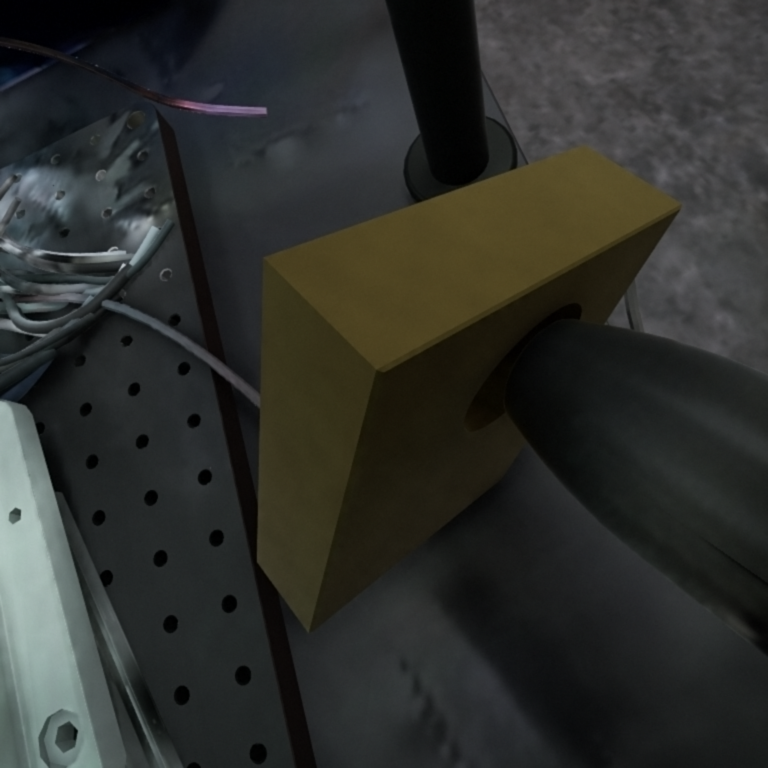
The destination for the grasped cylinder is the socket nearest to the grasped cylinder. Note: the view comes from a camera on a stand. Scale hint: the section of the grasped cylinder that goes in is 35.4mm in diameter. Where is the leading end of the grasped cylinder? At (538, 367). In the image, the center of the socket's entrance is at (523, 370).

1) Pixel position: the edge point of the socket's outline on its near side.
(504, 356)
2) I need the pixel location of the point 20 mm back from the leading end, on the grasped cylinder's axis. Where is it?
(617, 416)
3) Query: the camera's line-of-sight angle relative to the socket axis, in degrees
76
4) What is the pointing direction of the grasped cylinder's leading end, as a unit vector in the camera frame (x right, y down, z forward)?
[-0.62, -0.50, 0.61]
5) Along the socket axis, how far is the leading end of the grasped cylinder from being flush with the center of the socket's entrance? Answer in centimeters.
0.31 cm
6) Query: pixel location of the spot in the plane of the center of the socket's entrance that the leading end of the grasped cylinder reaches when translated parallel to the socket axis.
(528, 359)
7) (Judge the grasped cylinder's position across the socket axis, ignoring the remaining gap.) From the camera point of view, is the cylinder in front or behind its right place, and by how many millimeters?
In front, 3.7 mm
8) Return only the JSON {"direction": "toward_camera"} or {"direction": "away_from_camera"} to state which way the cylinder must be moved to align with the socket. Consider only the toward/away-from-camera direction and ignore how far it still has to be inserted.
{"direction": "away_from_camera"}
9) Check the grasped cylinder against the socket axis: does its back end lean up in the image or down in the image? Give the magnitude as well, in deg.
7 degrees up
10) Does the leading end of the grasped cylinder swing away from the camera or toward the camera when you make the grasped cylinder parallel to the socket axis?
Toward
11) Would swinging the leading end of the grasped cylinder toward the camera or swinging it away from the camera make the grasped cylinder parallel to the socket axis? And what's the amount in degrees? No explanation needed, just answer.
13 degrees toward
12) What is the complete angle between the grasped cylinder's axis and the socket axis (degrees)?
15
